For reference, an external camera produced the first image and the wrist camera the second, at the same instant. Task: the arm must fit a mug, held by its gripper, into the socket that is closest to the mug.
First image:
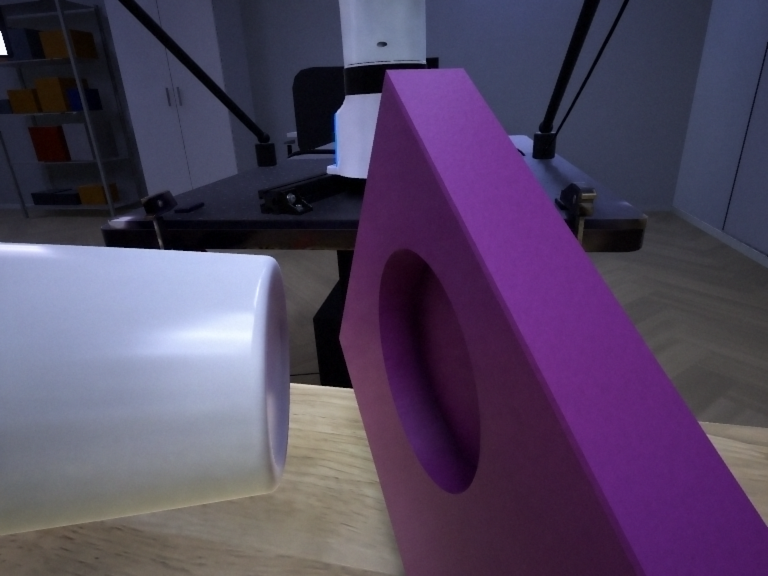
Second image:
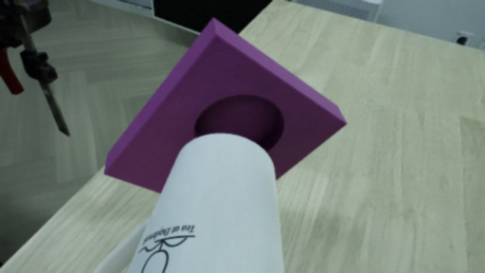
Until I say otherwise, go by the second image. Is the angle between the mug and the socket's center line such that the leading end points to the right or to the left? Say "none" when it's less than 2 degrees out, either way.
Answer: Right
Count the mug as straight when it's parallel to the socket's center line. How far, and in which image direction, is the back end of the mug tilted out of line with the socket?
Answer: 13° to the left
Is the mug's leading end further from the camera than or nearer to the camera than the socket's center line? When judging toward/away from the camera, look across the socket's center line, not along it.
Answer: Nearer
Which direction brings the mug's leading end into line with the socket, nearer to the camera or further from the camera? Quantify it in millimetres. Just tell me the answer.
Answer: Further, 3.0 mm
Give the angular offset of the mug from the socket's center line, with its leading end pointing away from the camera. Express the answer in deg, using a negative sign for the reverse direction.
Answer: 5
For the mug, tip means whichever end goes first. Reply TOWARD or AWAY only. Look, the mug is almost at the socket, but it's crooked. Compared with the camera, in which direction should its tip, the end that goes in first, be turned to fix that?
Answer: TOWARD
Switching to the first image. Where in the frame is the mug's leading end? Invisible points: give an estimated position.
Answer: [281, 369]
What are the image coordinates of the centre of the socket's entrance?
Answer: [417, 367]
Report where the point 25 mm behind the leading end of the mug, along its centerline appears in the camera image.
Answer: [196, 373]
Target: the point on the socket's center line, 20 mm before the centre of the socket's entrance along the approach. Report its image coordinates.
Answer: [353, 382]
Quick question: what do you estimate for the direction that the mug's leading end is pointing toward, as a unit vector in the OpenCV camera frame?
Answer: [0.99, -0.03, 0.10]
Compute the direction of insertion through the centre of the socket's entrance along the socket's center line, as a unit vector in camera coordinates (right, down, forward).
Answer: [0.94, -0.16, 0.30]
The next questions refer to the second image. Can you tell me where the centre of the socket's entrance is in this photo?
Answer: [239, 131]
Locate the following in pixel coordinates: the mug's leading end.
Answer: [226, 168]
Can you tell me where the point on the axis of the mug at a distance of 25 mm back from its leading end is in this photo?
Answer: [221, 196]
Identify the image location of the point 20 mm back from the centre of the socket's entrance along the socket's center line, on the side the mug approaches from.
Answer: [243, 149]
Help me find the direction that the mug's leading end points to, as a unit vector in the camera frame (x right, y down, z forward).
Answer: [0.09, -0.65, 0.76]
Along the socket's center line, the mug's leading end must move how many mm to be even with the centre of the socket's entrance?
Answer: 38.4 mm
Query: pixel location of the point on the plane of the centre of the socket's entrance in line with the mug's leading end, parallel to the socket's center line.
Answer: [221, 131]
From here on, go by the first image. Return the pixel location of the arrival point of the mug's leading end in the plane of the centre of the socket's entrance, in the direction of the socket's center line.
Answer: [400, 344]
